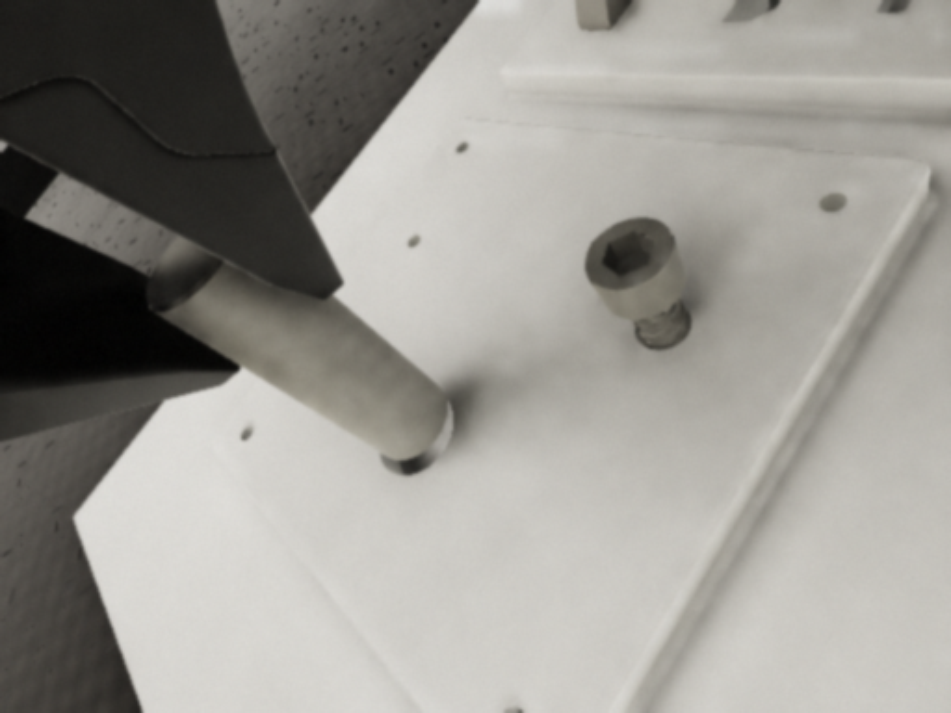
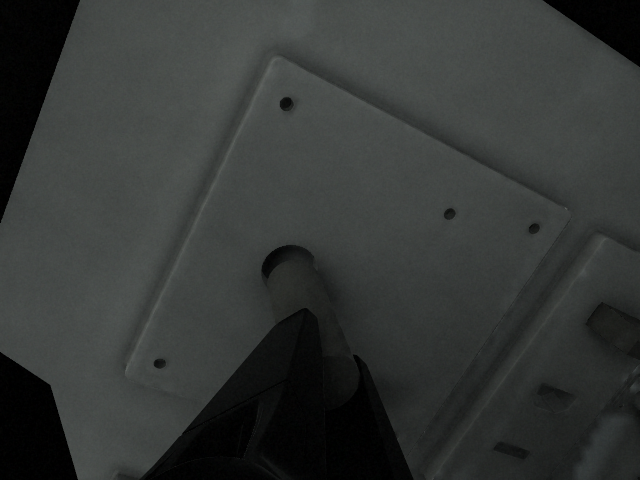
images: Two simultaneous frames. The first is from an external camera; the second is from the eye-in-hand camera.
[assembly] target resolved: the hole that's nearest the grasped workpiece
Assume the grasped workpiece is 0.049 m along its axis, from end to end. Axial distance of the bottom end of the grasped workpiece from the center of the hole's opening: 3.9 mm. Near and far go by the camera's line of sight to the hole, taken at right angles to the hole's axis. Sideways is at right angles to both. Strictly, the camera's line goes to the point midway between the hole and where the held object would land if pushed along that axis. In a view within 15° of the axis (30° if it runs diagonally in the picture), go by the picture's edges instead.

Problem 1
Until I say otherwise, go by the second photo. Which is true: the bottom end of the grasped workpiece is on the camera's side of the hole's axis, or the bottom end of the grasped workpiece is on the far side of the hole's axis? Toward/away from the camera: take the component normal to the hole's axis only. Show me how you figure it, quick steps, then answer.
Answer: The second photo: leading end at (293, 283), hole at (289, 271)
The first photo: leading end at (412, 420), hole at (414, 431)
Let g be the gap along the axis, d the offset away from the second photo's camera, and s the offset to the right in the second photo
s ≈ 0.1 mm
In the second photo it looks 3.8 mm out along the axis: 0.46 g + 0.89 d = 3.8
In the first photo it looks 1.5 mm out along the axis: 0.69 g - 0.56 d + 0.46 s = 1.5
Solving: g = 3.9 mm, d = 2.2 mm
=> Far side
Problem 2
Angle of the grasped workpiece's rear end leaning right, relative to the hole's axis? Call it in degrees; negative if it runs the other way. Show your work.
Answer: Leading end at (293, 283)
30 mm back along its center line: (310, 337)
If it were straight, that would be at (308, 337)
The difference has a component of 2.3 px right
At about 3.92 px/mm, that's 2.3 / 3.92 = 0.6 mm
Its rear end leans asin(0.6 / 30) = 1° that way, so its leading end points left
=> 1
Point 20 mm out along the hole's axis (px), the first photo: (346, 385)
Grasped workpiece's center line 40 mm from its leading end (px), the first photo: (246, 298)
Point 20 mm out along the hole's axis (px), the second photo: (298, 303)
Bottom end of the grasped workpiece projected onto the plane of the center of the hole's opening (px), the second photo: (291, 277)
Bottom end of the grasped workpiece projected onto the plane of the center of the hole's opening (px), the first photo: (424, 428)
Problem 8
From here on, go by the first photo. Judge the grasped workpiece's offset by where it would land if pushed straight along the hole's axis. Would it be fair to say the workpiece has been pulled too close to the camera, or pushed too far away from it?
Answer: pulled
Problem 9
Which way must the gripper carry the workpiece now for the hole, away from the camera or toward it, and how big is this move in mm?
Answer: Away from the camera, 1.6 mm.
